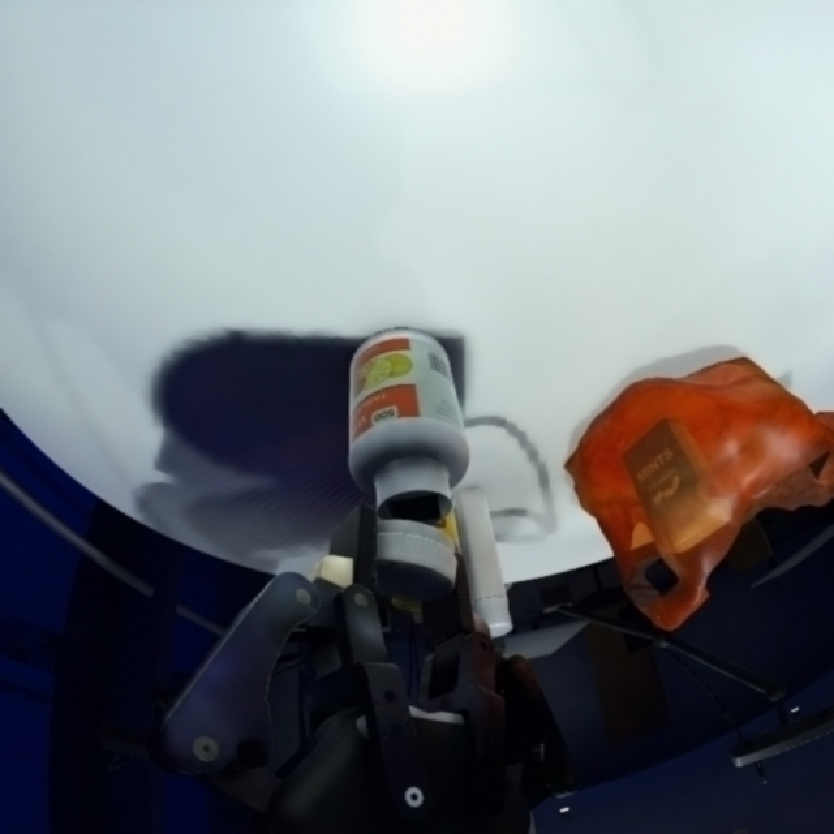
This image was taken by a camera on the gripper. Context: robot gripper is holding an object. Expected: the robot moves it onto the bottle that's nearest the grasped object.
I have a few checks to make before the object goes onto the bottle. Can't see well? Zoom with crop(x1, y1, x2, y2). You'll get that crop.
crop(320, 410, 520, 610)
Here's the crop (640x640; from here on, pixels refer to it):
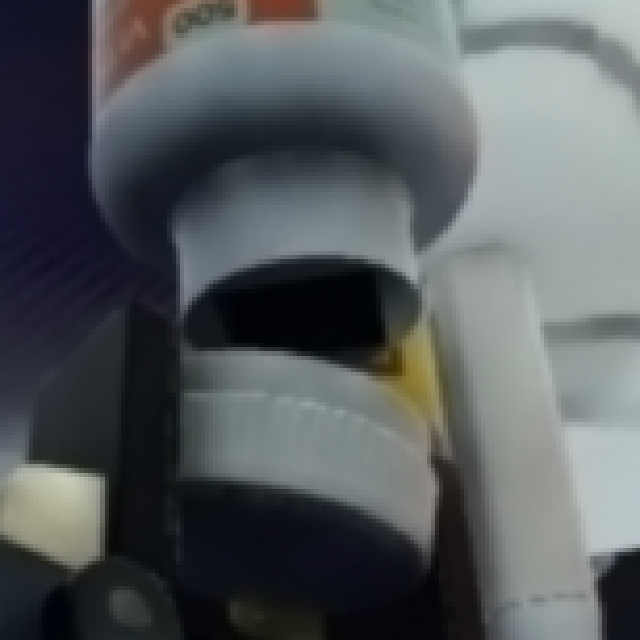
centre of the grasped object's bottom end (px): [281, 428]
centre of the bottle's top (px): [302, 320]
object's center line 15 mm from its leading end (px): [262, 539]
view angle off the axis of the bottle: 61°
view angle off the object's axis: 63°
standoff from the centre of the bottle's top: 18 mm
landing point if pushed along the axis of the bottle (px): [269, 302]
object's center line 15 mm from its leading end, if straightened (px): [292, 542]

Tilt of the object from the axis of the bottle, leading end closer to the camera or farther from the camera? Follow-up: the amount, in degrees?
farther, 3°

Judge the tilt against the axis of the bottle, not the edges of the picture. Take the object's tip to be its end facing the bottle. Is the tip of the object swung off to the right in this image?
Yes.

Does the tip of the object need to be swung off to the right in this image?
No.

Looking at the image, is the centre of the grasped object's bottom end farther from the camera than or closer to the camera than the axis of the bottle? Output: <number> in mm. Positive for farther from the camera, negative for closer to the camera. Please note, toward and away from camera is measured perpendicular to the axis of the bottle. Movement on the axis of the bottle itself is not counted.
-6

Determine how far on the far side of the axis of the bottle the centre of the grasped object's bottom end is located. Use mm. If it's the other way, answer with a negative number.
-6
